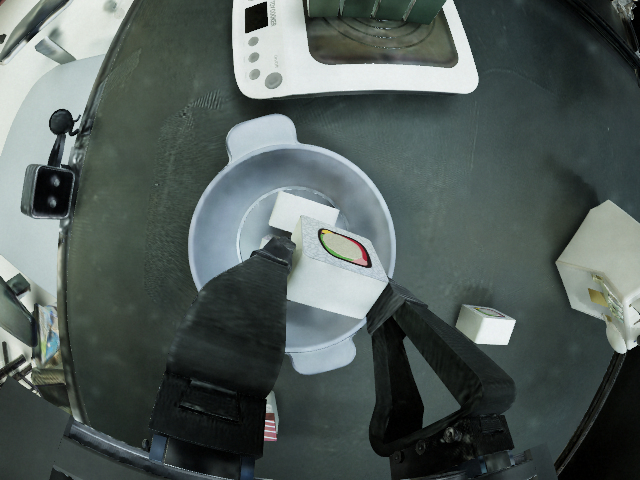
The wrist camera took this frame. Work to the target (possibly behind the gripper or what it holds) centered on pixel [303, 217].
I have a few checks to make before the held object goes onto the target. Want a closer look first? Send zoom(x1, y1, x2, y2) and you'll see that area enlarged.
zoom(230, 120, 410, 300)
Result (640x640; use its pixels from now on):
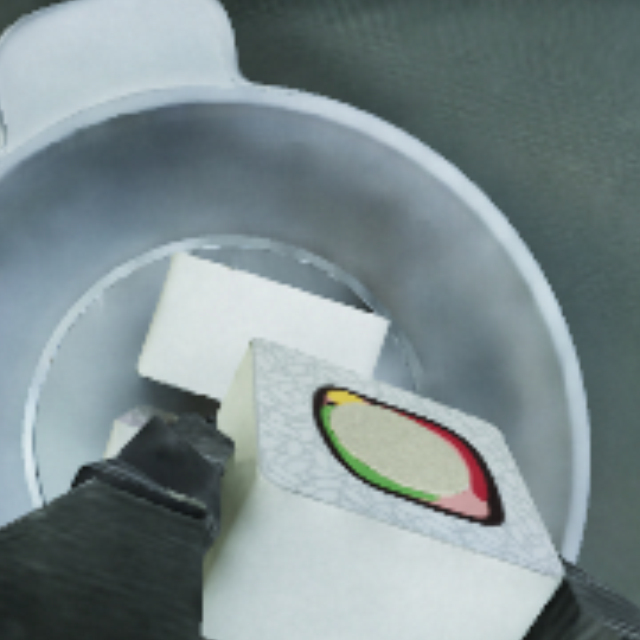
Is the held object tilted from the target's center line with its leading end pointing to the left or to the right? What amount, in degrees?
left, 2 degrees
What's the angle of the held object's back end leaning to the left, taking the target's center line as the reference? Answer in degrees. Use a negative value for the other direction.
-2
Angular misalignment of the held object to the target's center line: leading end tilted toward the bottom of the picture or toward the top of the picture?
up
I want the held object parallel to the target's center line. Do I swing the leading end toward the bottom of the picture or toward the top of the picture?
down
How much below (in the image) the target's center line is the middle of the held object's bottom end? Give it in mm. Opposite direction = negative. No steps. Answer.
15
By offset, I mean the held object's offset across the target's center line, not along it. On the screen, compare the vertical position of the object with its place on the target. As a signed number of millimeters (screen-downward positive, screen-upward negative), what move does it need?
-15 mm
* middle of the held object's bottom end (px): (310, 443)
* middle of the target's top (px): (260, 345)
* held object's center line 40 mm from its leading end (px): (336, 603)
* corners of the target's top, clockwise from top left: (175, 249), (385, 316), (345, 441), (136, 376)
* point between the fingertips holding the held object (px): (356, 499)
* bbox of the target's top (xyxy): [136, 249, 385, 441]
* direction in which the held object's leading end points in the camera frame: [-0.09, -0.48, 0.87]
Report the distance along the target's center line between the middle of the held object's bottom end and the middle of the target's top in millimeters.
Can't tell exactly from nearly end-on: roughly 2 to 19 mm. A look from the side would settle it.
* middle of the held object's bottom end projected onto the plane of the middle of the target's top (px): (309, 438)
